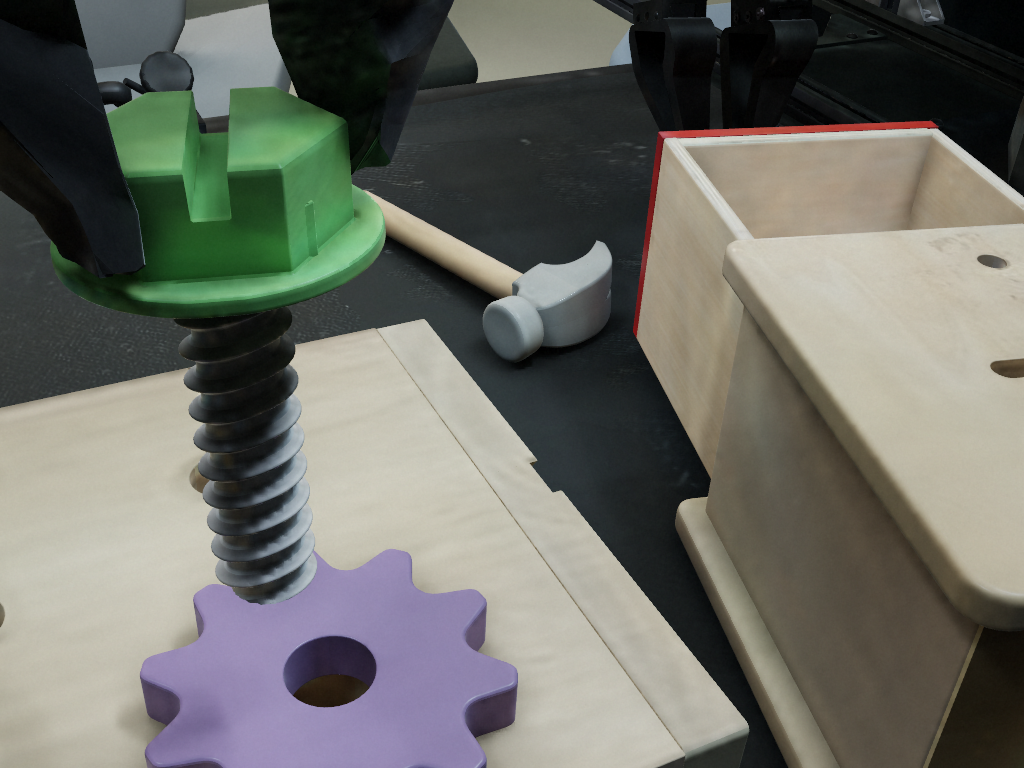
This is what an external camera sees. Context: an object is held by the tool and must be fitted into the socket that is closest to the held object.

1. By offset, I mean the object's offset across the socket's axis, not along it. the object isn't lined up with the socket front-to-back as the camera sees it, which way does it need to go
back, away from the camera
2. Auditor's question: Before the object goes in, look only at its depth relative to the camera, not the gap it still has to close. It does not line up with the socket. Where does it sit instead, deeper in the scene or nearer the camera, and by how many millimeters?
Nearer the camera, 4.7 mm
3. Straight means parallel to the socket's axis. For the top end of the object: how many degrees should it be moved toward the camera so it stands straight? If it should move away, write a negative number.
+3°
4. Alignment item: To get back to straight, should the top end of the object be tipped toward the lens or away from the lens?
The top end should be tipped 3° toward the lens.
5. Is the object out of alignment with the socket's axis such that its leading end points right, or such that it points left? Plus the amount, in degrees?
Right, 1°
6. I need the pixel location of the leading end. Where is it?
(273, 575)
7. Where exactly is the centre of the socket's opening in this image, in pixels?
(330, 669)
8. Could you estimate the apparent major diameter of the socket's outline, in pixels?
93 px
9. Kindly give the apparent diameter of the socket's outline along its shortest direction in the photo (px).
70 px
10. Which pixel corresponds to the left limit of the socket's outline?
(283, 675)
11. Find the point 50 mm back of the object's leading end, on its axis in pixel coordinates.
(226, 211)
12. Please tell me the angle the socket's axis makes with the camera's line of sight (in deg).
41°
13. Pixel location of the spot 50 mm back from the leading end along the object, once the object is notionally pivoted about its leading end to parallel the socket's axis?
(239, 221)
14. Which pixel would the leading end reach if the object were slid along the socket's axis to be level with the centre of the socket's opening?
(286, 701)
